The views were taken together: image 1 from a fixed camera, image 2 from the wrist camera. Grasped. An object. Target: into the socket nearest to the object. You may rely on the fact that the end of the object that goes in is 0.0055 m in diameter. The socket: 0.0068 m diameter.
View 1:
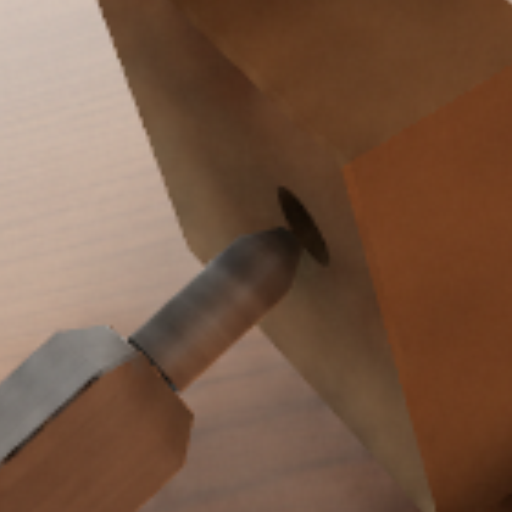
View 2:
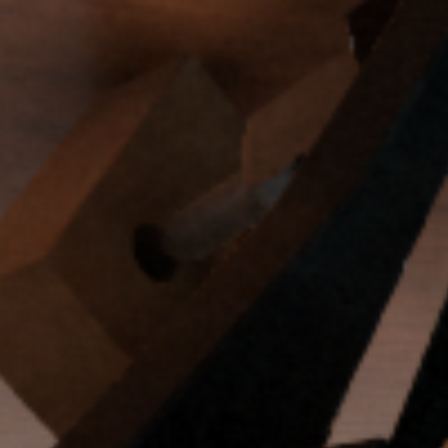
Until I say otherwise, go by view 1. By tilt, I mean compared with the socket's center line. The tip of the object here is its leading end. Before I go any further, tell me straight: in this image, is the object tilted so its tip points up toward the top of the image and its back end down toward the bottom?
Yes
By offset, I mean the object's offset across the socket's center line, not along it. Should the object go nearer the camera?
Yes
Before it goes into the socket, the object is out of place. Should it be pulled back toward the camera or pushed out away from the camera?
Pulled back
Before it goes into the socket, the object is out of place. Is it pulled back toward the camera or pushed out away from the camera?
Pushed out
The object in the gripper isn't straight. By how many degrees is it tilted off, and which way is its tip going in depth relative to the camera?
4°, tip toward the camera
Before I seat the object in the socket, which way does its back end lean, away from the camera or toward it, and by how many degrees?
Away from the camera, by 4 degrees.
